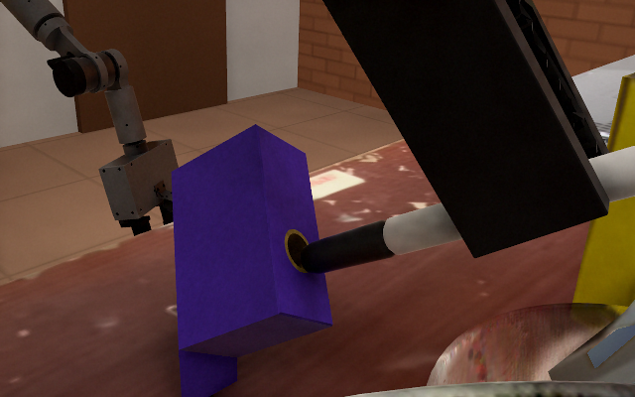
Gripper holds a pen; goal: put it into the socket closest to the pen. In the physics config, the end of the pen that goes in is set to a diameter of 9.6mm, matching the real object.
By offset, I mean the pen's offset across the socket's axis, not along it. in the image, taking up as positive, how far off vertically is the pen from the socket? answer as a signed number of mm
-3.3 mm
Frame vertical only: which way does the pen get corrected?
Toward the top
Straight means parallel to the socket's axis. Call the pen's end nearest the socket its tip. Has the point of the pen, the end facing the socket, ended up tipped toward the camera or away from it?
Away from it
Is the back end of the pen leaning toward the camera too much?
Yes
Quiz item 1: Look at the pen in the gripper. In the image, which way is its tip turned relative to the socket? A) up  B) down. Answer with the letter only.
A
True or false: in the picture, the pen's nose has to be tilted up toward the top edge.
False
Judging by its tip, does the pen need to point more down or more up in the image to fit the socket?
down
